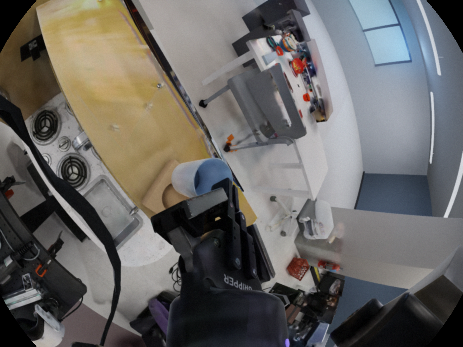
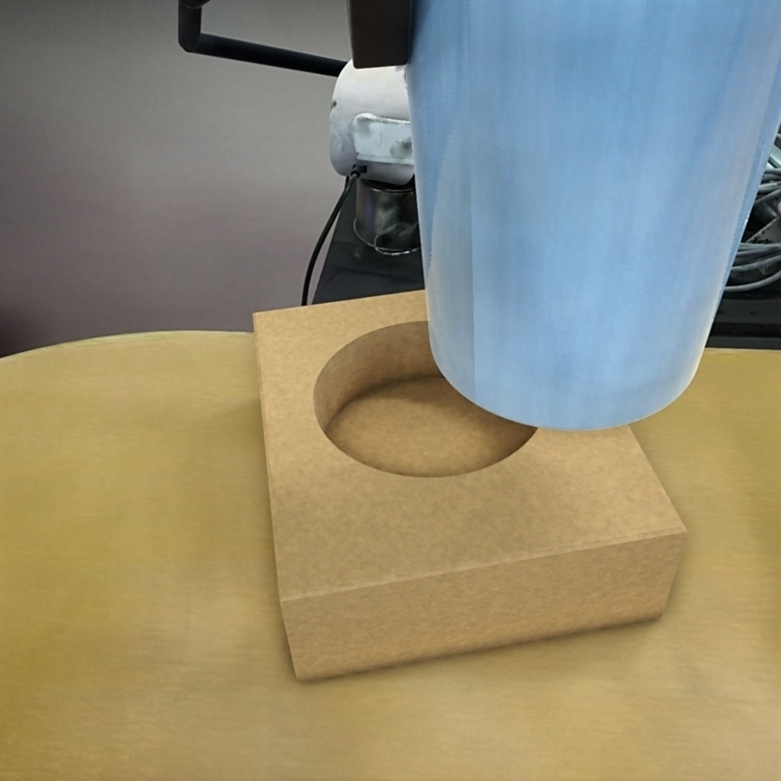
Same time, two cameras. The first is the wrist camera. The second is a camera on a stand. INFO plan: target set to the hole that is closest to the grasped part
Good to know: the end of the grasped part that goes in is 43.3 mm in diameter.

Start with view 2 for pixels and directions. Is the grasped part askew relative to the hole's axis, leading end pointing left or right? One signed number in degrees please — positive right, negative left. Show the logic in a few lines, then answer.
Leading end at [561, 341]
50 mm back along its center line: [598, 16]
If it were straight, that would be at [599, 14]
The difference has a component of 1.3 px left
At about 8.54 px/mm, that's 1.3 / 8.54 = 0.2 mm
Its rear end leans asin(0.2 / 50) = 0° that way
Final answer: 0
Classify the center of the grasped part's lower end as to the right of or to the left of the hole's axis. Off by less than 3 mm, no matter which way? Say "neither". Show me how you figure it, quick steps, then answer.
Leading end at [561, 341], hole at [429, 391]
Gap along the axis ≈ 28.6 mm
Pushed straight in, it lands at [546, 464]
Its miss has a component of 120.4 px right
Scale that way ≈ 5.28 px/mm
Offset = 120.4 / 5.28 = 22.8 mm
Final answer: Right
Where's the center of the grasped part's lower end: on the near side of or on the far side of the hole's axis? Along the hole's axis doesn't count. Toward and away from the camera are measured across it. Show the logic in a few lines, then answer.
View 2: leading end at [561, 341], hole at [429, 391]
View 1: leading end at [185, 178], hole at [177, 197]
Let g be the gap along the axis, d the offset away from view 2's camera, and s the offset to the right in view 2
s ≈ 22.8 mm
In view 2 it looks 7.6 mm out along the axis: 0.74 g + 0.67 d - 0.06 s = 7.6
In view 1 it looks -27.4 mm across the axis (down is positive): 0.87 d - 0.5 s = -27.4
Solving: g = 28.8 mm, d = -18.4 mm
Final answer: Near side
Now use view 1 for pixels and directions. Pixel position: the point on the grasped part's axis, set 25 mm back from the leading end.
[195, 179]
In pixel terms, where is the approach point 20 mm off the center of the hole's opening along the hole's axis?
[182, 200]
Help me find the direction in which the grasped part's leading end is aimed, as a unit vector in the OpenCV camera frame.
[-0.65, -0.02, 0.76]
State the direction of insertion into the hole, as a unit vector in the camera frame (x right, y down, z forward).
[-0.64, -0.03, 0.77]
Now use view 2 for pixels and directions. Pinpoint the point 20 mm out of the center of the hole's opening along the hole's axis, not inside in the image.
[427, 310]
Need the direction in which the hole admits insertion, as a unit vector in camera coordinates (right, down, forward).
[0.04, 0.74, 0.67]
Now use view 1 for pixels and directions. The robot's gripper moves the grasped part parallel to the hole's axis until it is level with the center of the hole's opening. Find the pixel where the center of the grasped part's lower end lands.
[177, 177]
